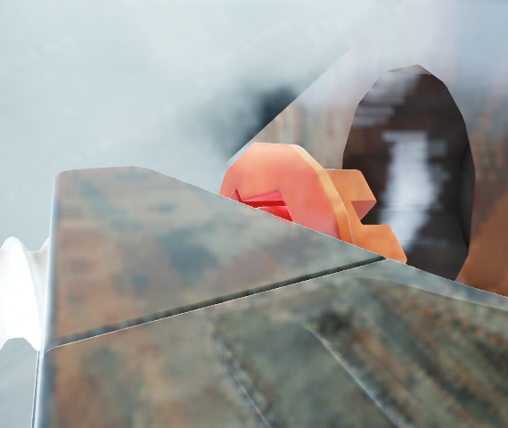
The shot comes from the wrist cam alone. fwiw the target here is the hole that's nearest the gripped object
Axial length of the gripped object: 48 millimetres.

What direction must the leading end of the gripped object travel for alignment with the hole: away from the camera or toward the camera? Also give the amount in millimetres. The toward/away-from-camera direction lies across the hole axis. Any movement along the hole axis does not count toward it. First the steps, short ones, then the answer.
Leading end at (339, 262), hole at (392, 194)
Gap along the axis ≈ 6.0 mm
Pushed straight in, it lands at (376, 259)
Its miss has a component of 18.8 px away from the camera
Scale that way ≈ 3.46 px/mm
Offset = 18.8 / 3.46 = 5.4 mm
So: 5.4 mm toward

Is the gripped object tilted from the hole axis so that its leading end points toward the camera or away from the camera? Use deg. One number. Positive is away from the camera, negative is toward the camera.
15

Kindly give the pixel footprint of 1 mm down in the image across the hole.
7.2
